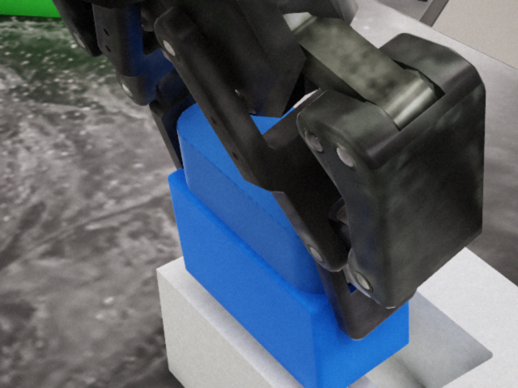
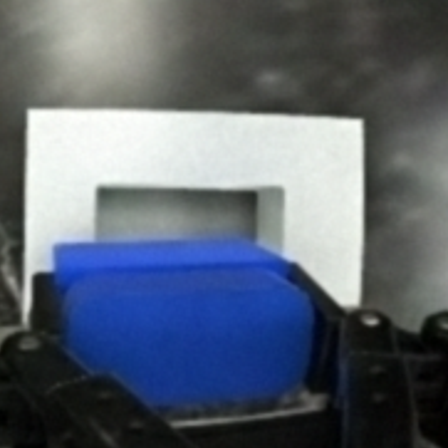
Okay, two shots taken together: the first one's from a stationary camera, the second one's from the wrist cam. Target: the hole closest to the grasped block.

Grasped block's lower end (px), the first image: [293, 303]
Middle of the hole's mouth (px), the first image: [373, 315]
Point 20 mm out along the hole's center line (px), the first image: [374, 262]
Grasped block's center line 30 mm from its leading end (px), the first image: [285, 231]
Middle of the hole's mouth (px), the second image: [191, 233]
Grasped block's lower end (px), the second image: [151, 288]
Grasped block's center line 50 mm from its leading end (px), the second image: [187, 338]
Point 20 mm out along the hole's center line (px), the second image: [202, 235]
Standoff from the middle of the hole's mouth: 4.9 mm
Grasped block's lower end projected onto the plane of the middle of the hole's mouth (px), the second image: [150, 286]
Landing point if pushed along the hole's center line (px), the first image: [293, 316]
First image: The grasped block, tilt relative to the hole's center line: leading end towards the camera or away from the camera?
Away
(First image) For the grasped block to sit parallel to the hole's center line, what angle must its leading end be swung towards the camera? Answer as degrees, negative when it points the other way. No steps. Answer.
8.0
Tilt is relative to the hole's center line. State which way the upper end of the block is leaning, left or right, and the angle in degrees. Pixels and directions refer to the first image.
Left, 2.1 degrees
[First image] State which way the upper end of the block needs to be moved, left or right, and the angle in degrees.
Right, 2.1 degrees
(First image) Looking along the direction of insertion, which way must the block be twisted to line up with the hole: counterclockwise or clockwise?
clockwise
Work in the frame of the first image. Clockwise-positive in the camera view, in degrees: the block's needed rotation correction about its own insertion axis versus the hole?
2.0°
